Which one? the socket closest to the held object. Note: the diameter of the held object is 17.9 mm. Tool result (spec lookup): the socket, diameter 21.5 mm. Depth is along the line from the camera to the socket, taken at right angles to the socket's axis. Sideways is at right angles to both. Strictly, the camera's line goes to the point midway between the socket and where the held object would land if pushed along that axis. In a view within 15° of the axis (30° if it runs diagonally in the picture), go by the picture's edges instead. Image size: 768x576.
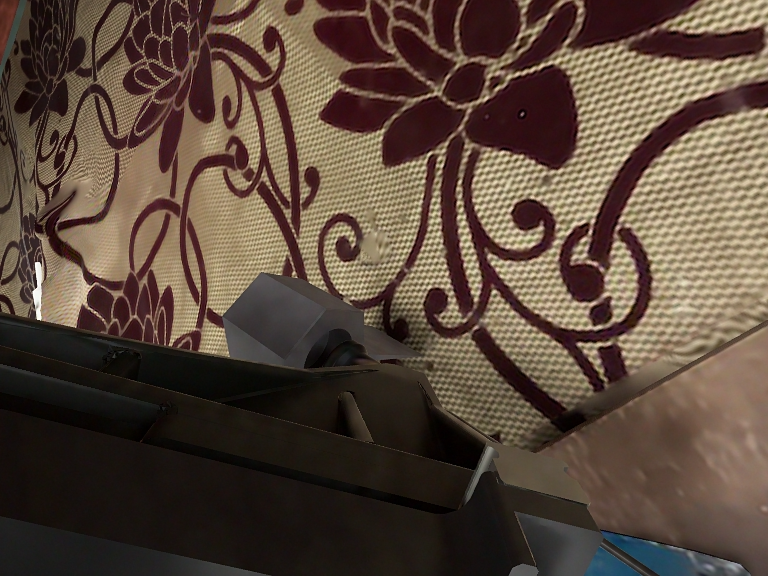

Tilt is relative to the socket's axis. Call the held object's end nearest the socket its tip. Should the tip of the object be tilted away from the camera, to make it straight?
Yes
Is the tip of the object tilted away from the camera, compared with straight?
No
